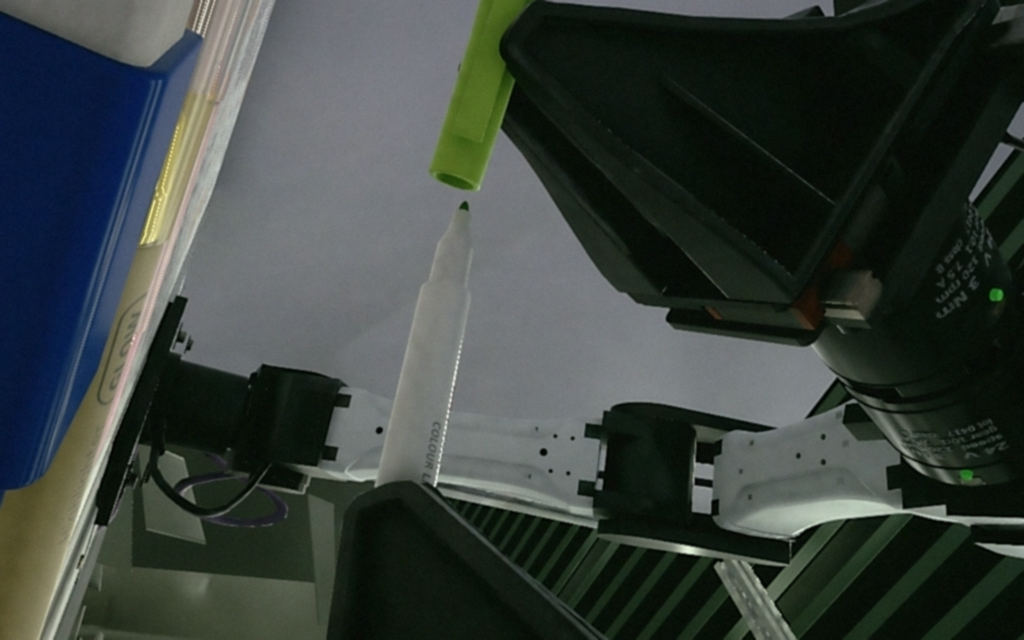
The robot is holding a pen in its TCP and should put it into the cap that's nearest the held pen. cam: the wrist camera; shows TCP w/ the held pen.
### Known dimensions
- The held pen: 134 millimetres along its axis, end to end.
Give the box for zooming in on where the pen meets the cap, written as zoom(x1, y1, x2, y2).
zoom(380, 150, 580, 350)
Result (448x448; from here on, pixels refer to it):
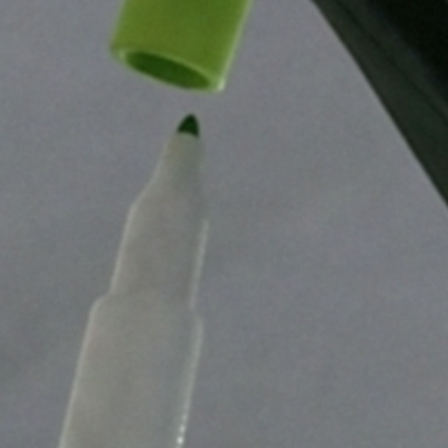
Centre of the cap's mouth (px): (165, 69)
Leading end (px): (191, 114)
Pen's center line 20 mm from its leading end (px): (155, 287)
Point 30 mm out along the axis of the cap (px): (66, 378)
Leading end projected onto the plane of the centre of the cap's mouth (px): (197, 96)
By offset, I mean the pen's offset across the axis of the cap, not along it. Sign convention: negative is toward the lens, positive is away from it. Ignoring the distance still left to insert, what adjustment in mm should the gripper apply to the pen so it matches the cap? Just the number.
-6.6
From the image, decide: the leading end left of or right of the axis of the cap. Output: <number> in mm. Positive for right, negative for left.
3.6
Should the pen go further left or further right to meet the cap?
left
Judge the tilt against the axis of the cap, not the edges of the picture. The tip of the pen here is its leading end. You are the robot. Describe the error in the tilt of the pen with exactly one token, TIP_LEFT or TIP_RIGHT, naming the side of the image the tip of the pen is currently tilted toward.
TIP_LEFT
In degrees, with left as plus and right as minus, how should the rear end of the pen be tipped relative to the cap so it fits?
+4°
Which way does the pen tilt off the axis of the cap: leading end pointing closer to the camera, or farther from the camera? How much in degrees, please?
26° farther
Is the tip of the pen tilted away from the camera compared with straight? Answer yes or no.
yes
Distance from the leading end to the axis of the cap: 7.5 mm
